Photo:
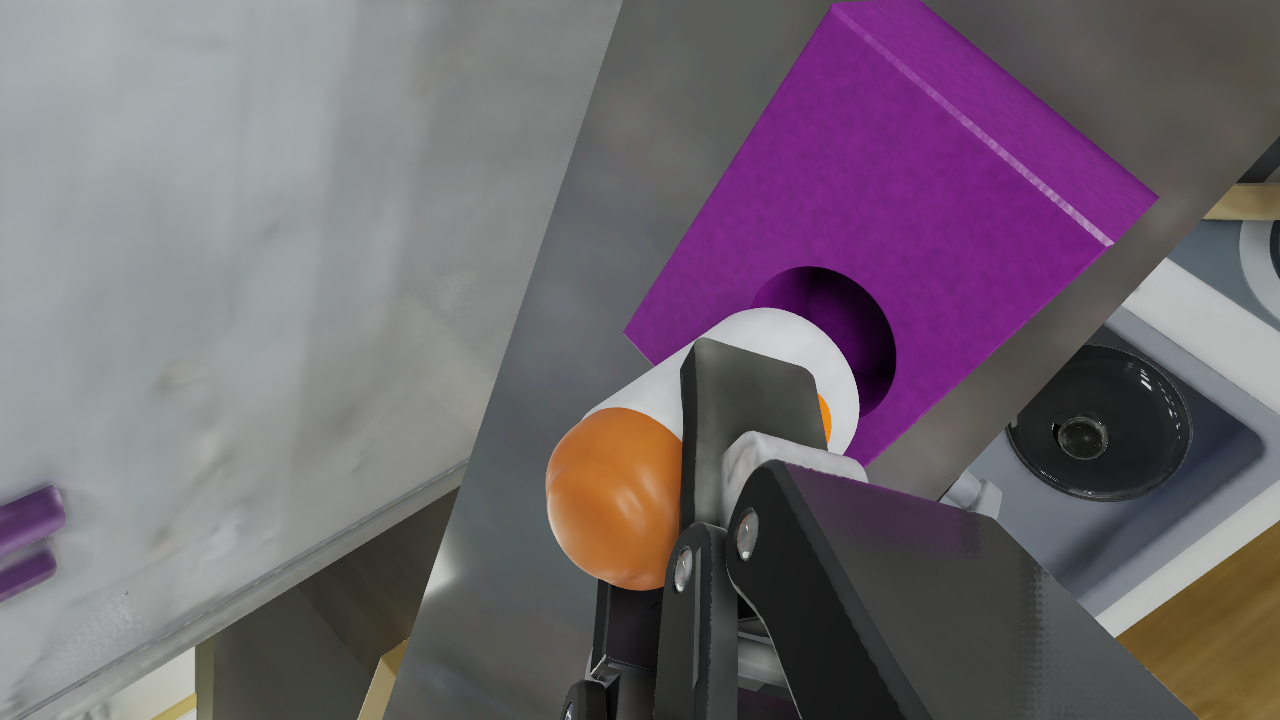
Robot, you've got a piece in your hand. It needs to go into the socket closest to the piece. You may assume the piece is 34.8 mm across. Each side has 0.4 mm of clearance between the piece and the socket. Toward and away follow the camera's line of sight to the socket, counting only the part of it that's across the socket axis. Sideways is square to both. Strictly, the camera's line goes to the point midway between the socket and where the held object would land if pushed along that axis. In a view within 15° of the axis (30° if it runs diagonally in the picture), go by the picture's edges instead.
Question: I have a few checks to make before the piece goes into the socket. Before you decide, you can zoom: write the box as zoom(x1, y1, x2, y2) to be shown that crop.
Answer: zoom(480, 170, 1030, 720)
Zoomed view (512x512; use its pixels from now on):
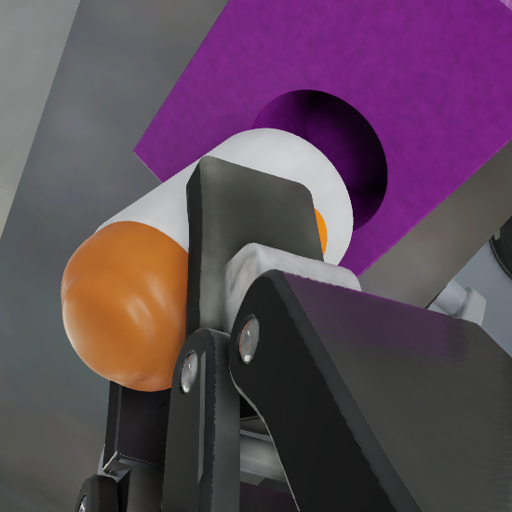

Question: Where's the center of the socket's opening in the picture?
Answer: (313, 164)

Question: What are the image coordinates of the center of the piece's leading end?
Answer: (281, 202)

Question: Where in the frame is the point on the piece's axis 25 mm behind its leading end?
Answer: (216, 249)

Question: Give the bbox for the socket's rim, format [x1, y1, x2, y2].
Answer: [247, 89, 387, 235]

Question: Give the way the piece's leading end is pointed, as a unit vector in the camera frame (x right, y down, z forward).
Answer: [0.61, -0.34, 0.71]

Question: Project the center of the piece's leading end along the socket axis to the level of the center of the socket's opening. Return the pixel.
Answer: (323, 173)
